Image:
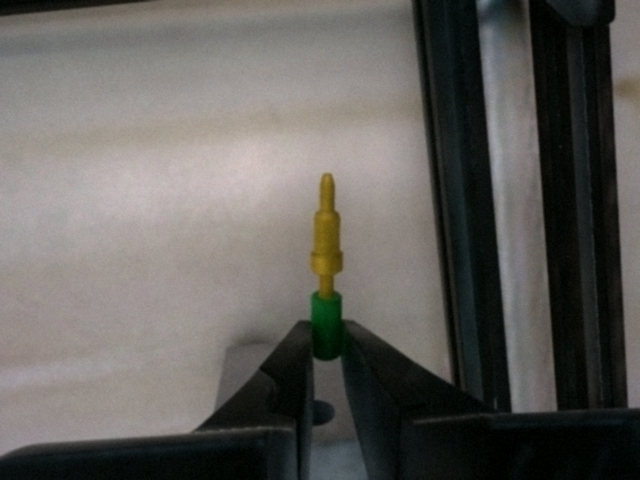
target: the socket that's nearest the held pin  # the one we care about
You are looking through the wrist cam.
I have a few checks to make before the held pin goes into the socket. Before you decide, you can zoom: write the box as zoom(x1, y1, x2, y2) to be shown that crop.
zoom(200, 200, 480, 480)
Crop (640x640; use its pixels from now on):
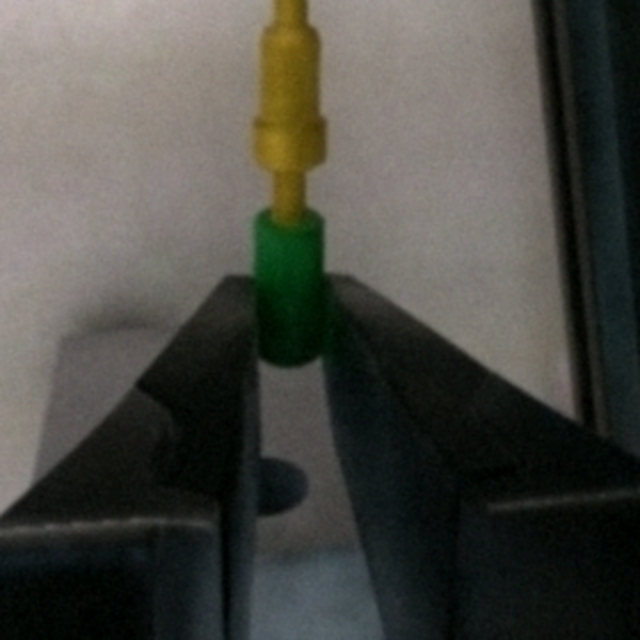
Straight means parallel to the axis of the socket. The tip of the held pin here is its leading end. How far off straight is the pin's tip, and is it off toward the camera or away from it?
12.0°, away from the camera
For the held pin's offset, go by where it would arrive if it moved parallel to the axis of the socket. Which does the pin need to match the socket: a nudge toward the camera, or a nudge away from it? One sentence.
It needs a nudge toward the camera.
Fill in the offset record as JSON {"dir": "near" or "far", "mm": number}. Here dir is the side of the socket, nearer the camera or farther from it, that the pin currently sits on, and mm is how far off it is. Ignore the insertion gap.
{"dir": "far", "mm": 3.3}
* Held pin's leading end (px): [287, 349]
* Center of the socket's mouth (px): [259, 485]
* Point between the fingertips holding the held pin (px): [287, 316]
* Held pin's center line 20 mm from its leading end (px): [288, 217]
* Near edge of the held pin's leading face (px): [288, 371]
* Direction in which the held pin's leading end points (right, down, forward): [0.00, 0.96, 0.29]
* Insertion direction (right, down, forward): [0.01, 1.00, 0.09]
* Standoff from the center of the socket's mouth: 17.6 mm
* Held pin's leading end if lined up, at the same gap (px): [257, 360]
